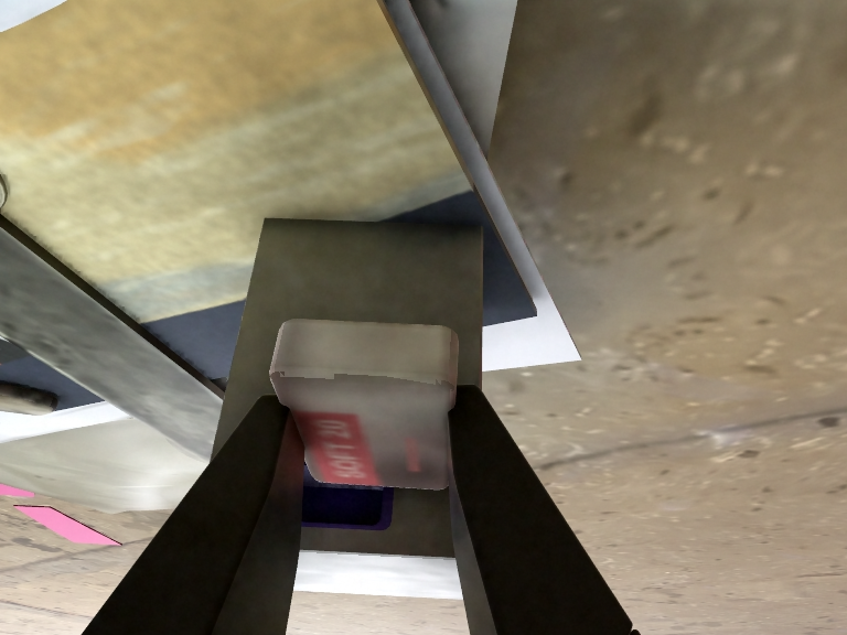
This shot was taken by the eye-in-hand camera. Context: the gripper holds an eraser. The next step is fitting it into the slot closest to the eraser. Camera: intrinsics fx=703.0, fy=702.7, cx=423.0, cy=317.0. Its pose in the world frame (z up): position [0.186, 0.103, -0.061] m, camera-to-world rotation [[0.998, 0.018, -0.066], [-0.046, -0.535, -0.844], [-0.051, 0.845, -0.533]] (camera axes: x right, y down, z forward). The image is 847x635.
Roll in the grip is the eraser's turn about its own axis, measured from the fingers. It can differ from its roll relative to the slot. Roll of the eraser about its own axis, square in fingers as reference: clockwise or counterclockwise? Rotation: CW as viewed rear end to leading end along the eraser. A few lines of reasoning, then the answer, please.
Across its leading end, its midline runs from [316, 458] to [451, 467]
Square in the fingers, that would run from [315, 466] to [451, 459]
So it's rolled about 7° clockwise
Answer: Clockwise

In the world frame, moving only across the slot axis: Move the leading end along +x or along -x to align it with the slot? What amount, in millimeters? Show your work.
Move right ≈ -11.3 mm, along [0.93, -0.04, -0.37]
Move farther from the camera ≈ 1.3 mm, along [-0.37, 0.01, -0.93]
x: -11.3 × 0.93 + 1.3 × -0.37 = -11.0 mm
Answer: -x, 11.0 mm

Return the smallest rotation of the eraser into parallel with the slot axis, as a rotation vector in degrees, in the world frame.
[3, 0, -1]

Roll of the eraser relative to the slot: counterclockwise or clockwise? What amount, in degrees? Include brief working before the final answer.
Across its leading end, its midline runs from [316, 458] to [451, 467]
Matched to the slot, that would run from [316, 460] to [451, 465]
So it's rolled about 1° clockwise
Answer: Clockwise, 1°

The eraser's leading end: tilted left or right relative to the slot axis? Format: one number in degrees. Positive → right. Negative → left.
0

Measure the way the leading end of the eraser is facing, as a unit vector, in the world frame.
[-0.02, -1.00, 0.04]

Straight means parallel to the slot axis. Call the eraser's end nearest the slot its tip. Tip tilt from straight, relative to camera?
3° toward the camera.

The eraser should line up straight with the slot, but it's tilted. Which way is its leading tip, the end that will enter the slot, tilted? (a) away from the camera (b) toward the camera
b

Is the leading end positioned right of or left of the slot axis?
Right

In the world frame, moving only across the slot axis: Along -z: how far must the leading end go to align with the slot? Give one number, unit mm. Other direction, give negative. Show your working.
Move right ≈ -11.3 mm, along [0.93, -0.04, -0.37]
Move farther from the camera ≈ 1.3 mm, along [-0.37, 0.01, -0.93]
z: -11.3 × -0.37 + 1.3 × -0.93 = 3.0 mm
Answer: -3.0
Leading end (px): [383, 462]
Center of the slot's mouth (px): [313, 493]
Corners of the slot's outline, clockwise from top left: [250, 462], [384, 469], [380, 525], [239, 518]
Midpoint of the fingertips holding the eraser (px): [383, 401]
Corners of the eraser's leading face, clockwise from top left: [320, 434], [453, 442], [450, 493], [312, 484]
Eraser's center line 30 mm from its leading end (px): [365, 356]
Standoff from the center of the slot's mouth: 6.9 mm
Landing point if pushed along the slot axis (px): [386, 478]
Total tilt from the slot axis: 3°
